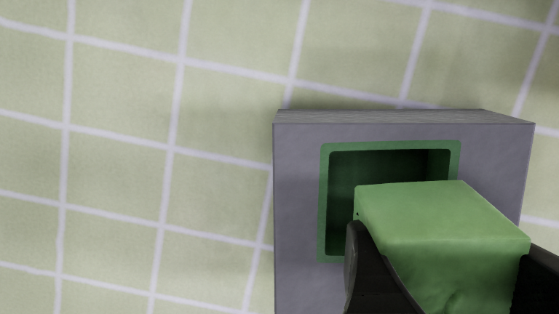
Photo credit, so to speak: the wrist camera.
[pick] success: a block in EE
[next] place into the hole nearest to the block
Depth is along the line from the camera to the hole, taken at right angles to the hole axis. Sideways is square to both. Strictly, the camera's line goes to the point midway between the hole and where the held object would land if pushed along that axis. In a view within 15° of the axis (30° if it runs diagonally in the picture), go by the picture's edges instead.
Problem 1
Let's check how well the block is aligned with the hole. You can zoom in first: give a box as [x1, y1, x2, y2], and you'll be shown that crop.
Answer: [260, 74, 500, 314]
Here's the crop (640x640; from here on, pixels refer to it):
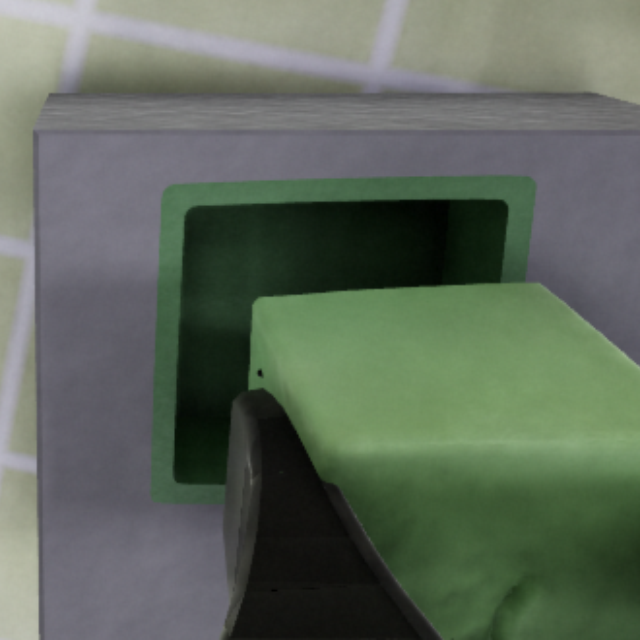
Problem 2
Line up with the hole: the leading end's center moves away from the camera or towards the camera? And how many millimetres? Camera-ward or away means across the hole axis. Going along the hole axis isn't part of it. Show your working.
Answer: Leading end at [386, 416], hole at [333, 348]
Gap along the axis ≈ 6.3 mm
Pushed straight in, it lands at [373, 395]
Its miss has a component of 60.6 px away from the camera
Scale that way ≈ 7.13 px/mm
Offset = 60.6 / 7.13 = 8.5 mm
Answer: Towards, 8.5 mm
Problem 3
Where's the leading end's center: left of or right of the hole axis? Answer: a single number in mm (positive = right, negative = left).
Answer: 1.3
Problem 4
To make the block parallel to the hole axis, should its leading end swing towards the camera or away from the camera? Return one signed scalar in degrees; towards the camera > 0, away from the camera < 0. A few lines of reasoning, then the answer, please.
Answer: Leading end at [386, 416]
30 mm back along its center line: [489, 565]
If it were straight, that would be at [471, 555]
The difference has a component of 17.9 px away from the camera
At about 9.27 px/mm, that's 17.9 / 9.27 = 1.9 mm
Its back end leans asin(1.9 / 30) = 4° that way, so its leading end points towards the camera
Answer: -4
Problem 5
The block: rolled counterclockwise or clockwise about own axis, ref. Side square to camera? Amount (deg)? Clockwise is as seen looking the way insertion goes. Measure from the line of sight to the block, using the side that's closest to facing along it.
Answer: Clockwise, 34°
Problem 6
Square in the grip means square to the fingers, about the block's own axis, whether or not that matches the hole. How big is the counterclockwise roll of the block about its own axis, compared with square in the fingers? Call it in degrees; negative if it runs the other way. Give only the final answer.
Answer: 0
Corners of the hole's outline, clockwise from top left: [180, 197], [509, 199], [477, 489], [173, 483]
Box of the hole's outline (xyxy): [173, 197, 509, 489]
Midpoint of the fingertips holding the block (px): [404, 445]
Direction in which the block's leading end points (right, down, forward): [0.00, -0.29, 0.96]
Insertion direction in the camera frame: [0.05, -0.25, 0.97]
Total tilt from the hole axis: 4°
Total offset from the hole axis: 8.6 mm
